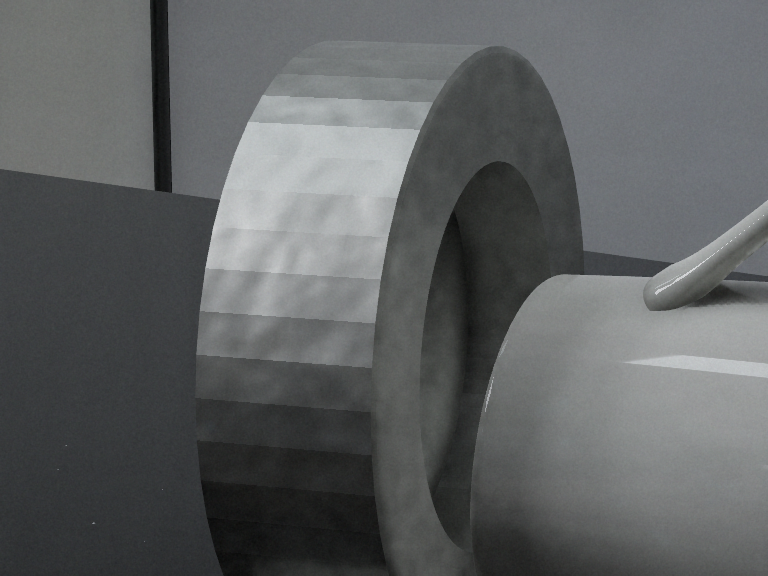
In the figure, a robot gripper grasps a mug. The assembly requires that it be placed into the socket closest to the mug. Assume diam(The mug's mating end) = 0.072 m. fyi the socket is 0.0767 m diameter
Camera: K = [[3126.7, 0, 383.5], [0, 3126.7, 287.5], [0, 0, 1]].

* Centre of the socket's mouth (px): (489, 356)
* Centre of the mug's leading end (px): (538, 451)
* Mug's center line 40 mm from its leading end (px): (736, 481)
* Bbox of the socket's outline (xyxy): [419, 162, 552, 552]
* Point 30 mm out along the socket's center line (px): (636, 367)
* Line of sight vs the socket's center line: 71°
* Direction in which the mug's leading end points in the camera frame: [-0.91, -0.12, 0.40]
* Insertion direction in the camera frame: [-0.93, -0.06, 0.37]
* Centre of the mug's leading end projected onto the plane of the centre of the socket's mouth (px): (472, 445)

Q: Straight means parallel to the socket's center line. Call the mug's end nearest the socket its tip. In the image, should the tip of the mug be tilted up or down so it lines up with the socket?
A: down

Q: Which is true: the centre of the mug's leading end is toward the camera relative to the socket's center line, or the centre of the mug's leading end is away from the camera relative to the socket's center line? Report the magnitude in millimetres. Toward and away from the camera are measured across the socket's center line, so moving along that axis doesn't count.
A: Toward, 6 mm

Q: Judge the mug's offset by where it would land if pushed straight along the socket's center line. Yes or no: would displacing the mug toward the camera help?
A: No

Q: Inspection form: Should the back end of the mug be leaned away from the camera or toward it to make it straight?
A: The back end should be leaned 2° away from the camera.
